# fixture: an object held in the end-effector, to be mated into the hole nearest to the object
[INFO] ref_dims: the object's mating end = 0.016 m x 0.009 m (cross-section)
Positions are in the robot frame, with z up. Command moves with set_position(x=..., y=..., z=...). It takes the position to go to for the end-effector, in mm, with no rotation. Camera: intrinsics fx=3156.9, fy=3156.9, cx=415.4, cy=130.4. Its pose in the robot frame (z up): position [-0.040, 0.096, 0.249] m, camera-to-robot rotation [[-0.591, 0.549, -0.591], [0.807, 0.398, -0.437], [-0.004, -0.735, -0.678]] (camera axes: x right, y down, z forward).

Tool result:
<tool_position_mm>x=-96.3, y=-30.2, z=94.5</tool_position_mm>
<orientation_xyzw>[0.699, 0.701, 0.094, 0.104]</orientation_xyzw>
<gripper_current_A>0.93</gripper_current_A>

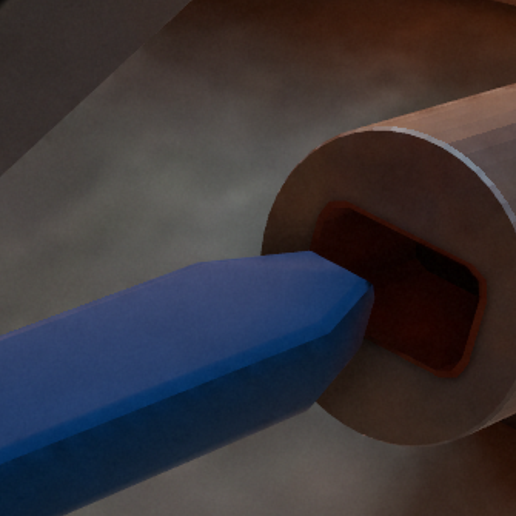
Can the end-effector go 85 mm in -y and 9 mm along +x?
set_position(x=-87.3, y=-115.2, z=94.5)

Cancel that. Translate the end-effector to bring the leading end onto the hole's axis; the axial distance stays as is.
set_position(x=-97.6, y=-26.1, z=97.1)
